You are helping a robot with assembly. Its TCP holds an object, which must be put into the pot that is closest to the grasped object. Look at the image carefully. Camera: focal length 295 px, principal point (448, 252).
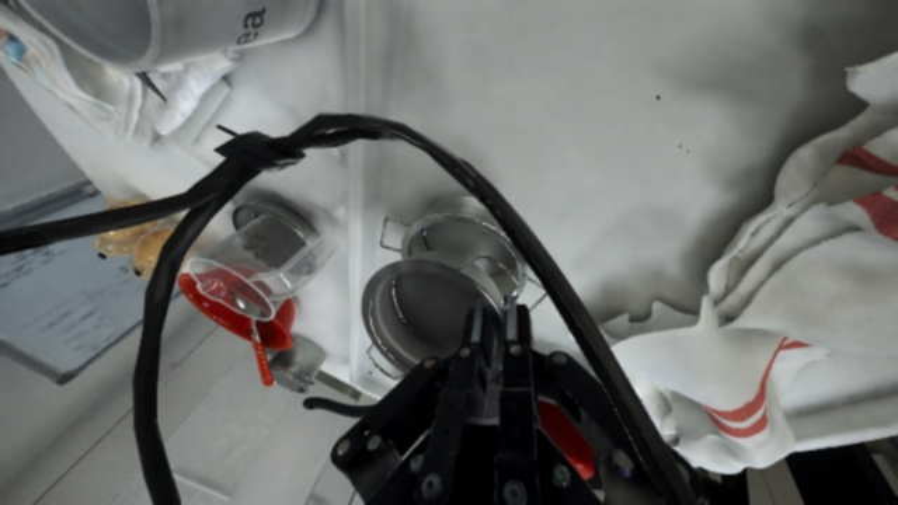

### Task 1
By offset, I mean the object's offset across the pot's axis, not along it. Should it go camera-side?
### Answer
Yes.
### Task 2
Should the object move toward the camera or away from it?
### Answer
toward
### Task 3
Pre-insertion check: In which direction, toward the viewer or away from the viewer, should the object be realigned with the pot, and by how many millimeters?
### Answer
Toward the viewer, 9 mm
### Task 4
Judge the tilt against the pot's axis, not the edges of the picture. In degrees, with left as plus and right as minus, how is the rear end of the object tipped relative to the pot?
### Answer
+5.9°
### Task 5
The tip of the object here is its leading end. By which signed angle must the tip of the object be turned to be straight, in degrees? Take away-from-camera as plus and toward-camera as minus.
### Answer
-16.4°
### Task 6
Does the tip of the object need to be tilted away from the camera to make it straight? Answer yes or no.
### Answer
no
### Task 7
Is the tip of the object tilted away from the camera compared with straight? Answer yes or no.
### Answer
yes
